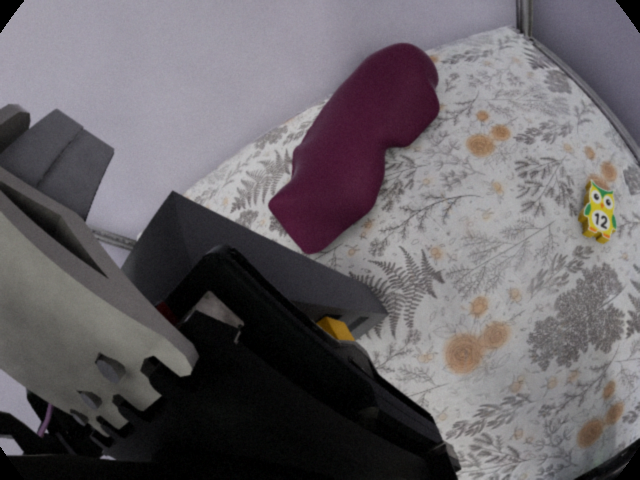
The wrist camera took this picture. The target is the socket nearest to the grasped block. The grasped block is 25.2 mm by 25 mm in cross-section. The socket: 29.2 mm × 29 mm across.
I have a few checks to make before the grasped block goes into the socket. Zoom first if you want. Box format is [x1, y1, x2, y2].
[260, 260, 380, 380]
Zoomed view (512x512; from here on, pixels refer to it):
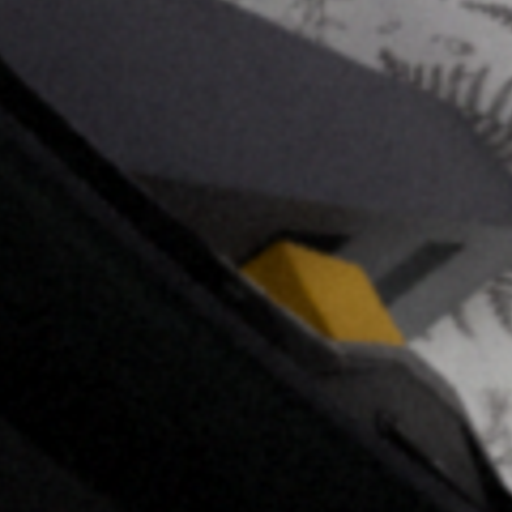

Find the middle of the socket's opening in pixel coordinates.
[252, 286]

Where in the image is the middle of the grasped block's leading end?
[259, 297]

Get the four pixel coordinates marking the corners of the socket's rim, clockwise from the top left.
[139, 338], [279, 229], [354, 235], [229, 332]

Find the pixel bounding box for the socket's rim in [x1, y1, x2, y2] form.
[139, 229, 354, 338]

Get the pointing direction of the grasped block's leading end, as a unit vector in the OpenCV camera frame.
[-0.42, -0.64, 0.64]

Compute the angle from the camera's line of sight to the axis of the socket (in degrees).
75°

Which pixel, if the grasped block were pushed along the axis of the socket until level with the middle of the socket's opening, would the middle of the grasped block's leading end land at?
[247, 277]

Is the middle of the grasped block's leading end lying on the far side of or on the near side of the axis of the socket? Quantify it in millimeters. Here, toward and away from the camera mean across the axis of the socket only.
Unclear from this view: probably between 11 mm to the near side and 1 mm to the far side. I'd look again from closer, or from another side.

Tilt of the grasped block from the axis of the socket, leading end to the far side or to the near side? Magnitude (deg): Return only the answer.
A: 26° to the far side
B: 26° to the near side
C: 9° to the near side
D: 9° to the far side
D

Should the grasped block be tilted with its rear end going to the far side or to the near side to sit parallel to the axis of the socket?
far side

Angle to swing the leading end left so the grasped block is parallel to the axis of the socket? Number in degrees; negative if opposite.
4

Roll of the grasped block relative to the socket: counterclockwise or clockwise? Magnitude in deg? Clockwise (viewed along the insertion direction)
0°

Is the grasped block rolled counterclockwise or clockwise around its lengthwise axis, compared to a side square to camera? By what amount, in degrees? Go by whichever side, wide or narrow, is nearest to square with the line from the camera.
counterclockwise, 24°

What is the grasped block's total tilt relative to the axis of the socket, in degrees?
10°
